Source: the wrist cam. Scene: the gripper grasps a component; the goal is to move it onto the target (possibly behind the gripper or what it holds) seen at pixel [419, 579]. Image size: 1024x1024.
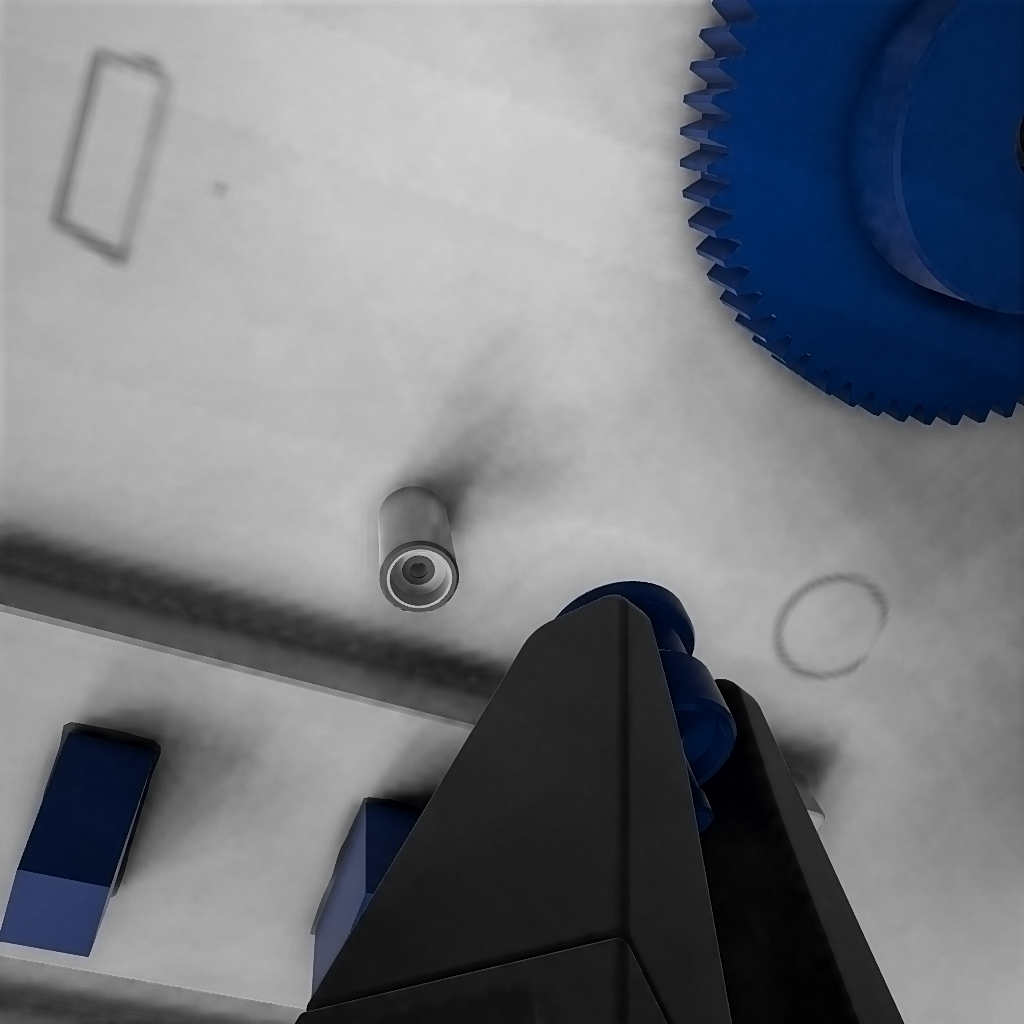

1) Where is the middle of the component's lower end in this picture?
(613, 635)
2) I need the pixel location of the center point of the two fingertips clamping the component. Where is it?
(628, 656)
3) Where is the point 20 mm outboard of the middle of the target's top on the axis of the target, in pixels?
(430, 677)
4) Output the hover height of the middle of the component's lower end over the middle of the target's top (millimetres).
12.6 mm
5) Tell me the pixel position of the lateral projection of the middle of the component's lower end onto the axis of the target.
(425, 636)
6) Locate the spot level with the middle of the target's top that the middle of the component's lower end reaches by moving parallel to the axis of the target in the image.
(588, 579)
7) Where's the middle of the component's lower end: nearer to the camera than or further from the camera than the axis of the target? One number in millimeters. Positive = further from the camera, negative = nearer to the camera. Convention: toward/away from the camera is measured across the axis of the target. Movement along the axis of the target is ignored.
5.5
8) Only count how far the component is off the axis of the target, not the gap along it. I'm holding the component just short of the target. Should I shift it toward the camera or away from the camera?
I should shift it toward the camera.
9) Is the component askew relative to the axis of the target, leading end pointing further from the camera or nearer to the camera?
Nearer
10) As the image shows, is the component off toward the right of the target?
Yes
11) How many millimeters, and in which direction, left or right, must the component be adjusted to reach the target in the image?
17.3 mm, left
